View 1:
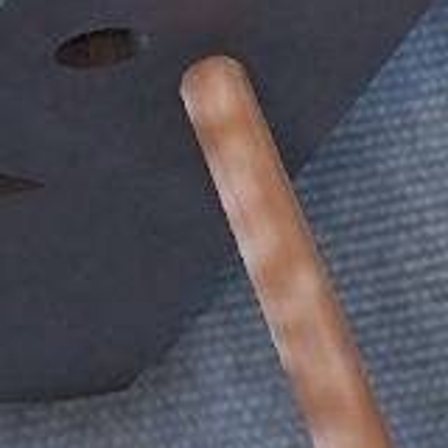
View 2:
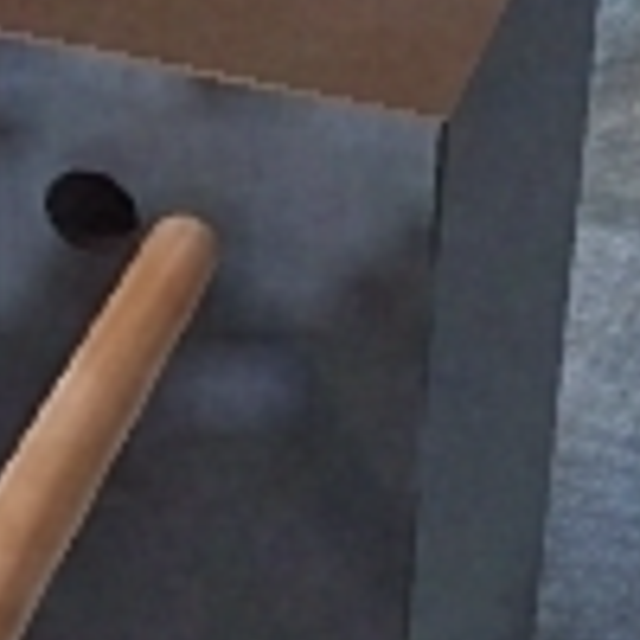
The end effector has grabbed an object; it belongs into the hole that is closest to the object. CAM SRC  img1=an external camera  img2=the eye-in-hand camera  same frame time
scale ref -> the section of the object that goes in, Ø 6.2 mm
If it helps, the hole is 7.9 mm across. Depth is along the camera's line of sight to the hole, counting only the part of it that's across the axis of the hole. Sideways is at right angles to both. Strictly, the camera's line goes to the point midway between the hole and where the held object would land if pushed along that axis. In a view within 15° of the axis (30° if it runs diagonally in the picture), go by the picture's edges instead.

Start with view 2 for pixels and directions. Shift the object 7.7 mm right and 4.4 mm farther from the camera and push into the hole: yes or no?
No. That move goes the wrong way. Tilt the object's tail end 12.2° farther from the camera, pivoting on its leading end. Shift the object 7.7 mm left and 4.4 mm farther from the camera. Then slide it straight in.
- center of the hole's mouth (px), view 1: (100, 48)
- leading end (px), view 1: (207, 68)
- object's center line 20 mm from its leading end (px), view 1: (283, 262)
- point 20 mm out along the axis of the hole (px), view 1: (141, 268)
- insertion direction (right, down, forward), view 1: [-0.19, -0.89, 0.42]
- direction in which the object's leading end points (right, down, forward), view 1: [-0.33, -0.78, 0.53]
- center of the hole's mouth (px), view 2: (91, 212)
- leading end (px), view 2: (187, 242)
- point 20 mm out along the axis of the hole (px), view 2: (4, 354)
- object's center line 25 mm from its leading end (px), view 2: (110, 376)
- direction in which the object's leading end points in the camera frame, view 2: [0.23, -0.45, 0.86]
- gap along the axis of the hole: 2.6 mm
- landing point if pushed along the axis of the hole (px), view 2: (197, 224)
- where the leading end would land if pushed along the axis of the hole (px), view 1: (202, 40)
